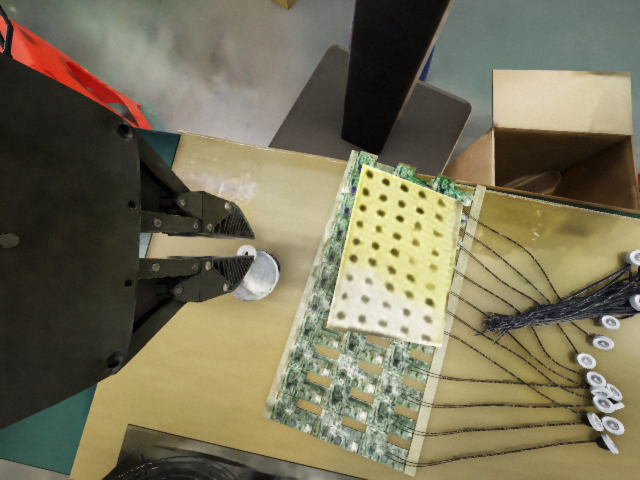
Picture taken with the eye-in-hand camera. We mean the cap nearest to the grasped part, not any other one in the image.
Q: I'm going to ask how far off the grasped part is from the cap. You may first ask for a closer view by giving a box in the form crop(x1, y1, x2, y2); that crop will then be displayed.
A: crop(150, 180, 330, 360)
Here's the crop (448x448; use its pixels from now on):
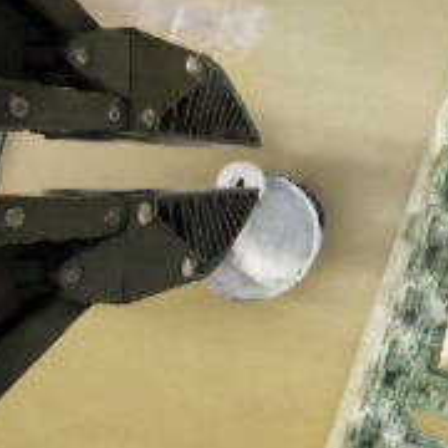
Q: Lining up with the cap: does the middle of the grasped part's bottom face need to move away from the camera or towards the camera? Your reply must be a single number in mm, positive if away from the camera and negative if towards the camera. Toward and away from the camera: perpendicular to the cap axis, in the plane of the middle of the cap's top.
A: -3
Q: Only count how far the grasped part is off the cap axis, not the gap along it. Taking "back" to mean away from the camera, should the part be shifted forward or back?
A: forward
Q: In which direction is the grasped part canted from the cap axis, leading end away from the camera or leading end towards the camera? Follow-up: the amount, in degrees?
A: Can't tell exactly from this view: somewhere between 31° towards and 9° away. A closer look or another angle would help.
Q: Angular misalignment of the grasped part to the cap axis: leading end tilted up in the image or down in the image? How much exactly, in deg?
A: Unclear from this view: probably between 30° up and 10° down. A closer look or another angle would help.
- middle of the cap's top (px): (249, 235)
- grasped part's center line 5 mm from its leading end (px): (236, 184)
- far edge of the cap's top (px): (185, 227)
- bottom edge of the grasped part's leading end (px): (240, 208)
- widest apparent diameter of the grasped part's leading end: 46 px
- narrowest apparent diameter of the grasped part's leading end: 41 px
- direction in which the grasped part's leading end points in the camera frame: [0.19, 0.17, 0.97]
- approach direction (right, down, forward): [0.03, 0.15, 0.99]
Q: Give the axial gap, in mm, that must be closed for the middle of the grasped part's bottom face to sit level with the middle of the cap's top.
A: Hard to tell at this size: about 0 to 20 mm. A closer look would settle it.
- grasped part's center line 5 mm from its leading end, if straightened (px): (238, 184)
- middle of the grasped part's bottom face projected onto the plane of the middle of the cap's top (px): (249, 187)
